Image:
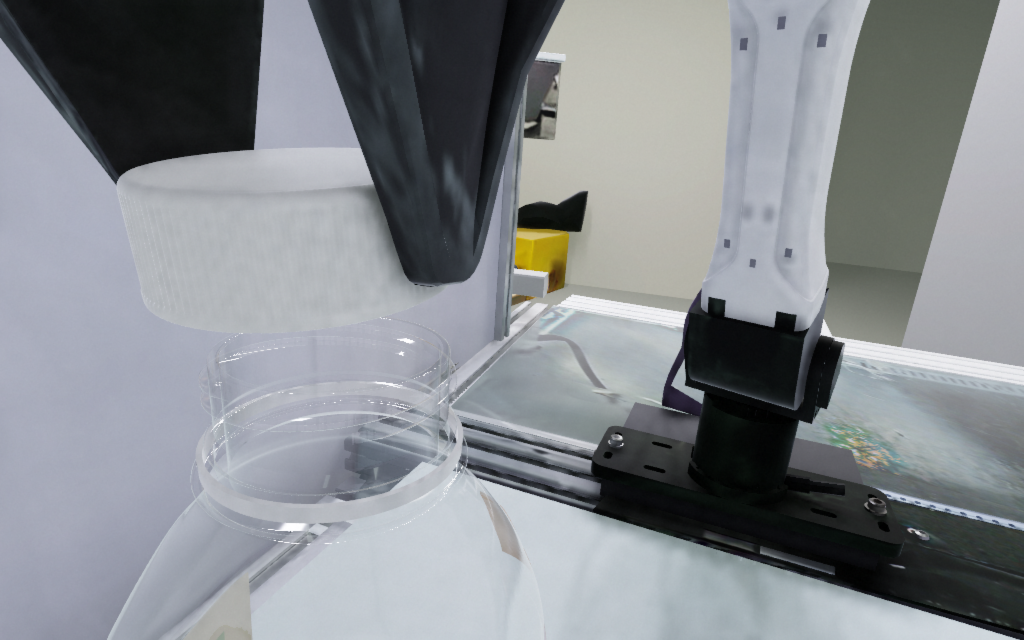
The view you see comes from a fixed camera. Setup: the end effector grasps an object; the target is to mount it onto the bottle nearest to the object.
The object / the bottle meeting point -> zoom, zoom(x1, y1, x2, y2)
zoom(30, 0, 650, 620)
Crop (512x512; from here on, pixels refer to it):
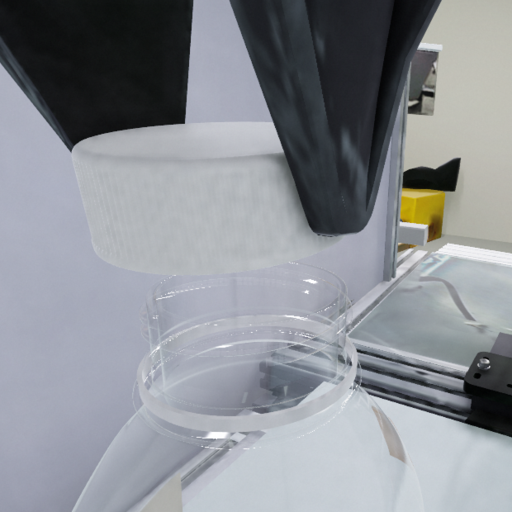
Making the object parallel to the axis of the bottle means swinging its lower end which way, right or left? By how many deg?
5° left
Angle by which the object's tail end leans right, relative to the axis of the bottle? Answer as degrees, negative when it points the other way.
-5
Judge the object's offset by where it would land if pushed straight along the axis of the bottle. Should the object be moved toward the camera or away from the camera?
away from the camera
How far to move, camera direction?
3.5 mm away from the camera.
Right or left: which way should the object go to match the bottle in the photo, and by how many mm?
Right, 3.1 mm
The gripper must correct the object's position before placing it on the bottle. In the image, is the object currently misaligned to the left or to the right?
To the left
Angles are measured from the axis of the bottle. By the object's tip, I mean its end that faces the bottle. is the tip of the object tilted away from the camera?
yes
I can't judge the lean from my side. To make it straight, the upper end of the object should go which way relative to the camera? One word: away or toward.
away
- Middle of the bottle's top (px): (252, 286)
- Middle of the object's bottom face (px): (233, 226)
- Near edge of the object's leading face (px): (233, 273)
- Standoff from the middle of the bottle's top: 12.9 mm
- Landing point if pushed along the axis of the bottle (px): (235, 293)
